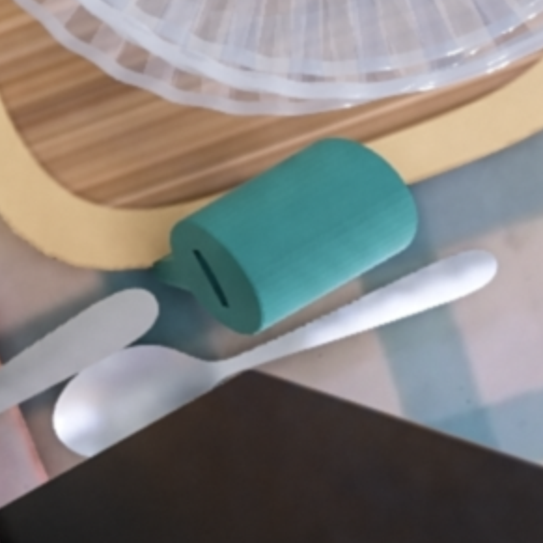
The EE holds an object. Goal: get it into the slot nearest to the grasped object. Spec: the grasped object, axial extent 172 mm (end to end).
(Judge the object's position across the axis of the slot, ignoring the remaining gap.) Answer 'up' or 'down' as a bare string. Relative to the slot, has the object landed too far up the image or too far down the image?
up
